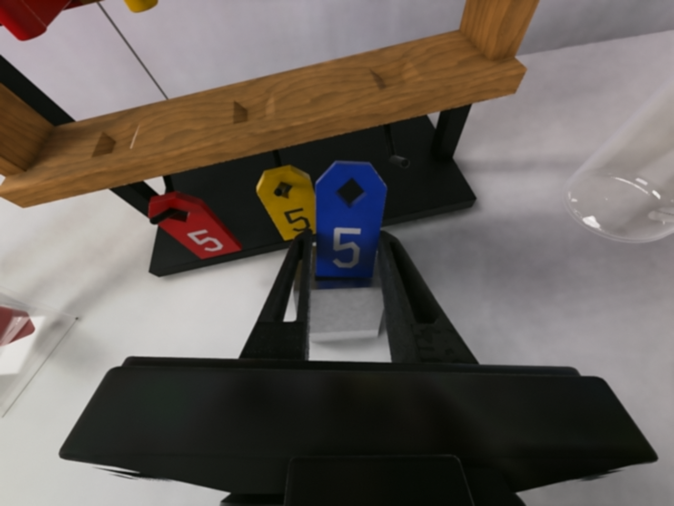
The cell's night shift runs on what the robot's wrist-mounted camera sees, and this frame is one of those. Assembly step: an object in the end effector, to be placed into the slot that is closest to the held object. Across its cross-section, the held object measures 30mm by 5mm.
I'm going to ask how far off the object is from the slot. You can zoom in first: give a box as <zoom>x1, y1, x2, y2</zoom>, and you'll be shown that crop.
<zoom>260, 130, 470, 340</zoom>
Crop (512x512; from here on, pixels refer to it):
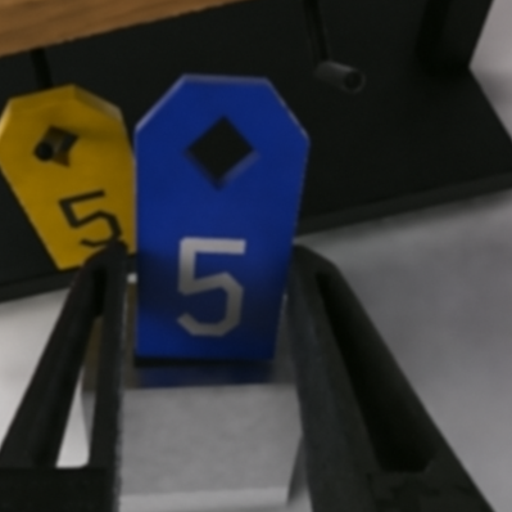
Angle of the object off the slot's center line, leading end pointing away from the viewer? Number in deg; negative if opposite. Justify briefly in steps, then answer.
If it were straight, the object would be seen about 45° from end-on
It's seen about 51° from end-on
Its tail end leans 51 - 45 = 6° away from the viewer, so its leading end points toward the viewer
=> -6
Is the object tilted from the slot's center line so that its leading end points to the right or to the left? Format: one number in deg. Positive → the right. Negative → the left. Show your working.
Leading end at [205, 351]
50 mm back along its center line: [222, 127]
If it were straight, that would be at [216, 139]
The difference has a component of 5.1 px to the right
At about 5.87 px/mm, that's 5.1 / 5.87 = 0.9 mm
Its tail end leans asin(0.9 / 50) = 1° that way, so its leading end points to the left
=> -1
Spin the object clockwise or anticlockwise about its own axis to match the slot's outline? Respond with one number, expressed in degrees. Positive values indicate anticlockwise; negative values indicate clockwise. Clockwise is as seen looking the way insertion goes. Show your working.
Across its leading end, its midline runs from [137, 349] to [272, 354]
Matched to the slot, that would run from [136, 352] to [271, 350]
So it's rolled about 5° clockwise
=> 5
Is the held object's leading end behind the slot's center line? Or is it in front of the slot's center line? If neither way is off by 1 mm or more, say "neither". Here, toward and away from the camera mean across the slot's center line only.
neither
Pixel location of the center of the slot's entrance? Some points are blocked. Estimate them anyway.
[202, 355]
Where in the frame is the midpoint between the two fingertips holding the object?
[211, 265]
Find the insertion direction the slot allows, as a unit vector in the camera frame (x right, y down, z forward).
[-0.02, 0.76, 0.65]
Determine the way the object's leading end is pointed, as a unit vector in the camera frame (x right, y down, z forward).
[-0.04, 0.83, 0.56]
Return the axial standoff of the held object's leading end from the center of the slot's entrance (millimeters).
0.8 mm
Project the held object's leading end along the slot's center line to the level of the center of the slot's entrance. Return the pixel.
[204, 354]
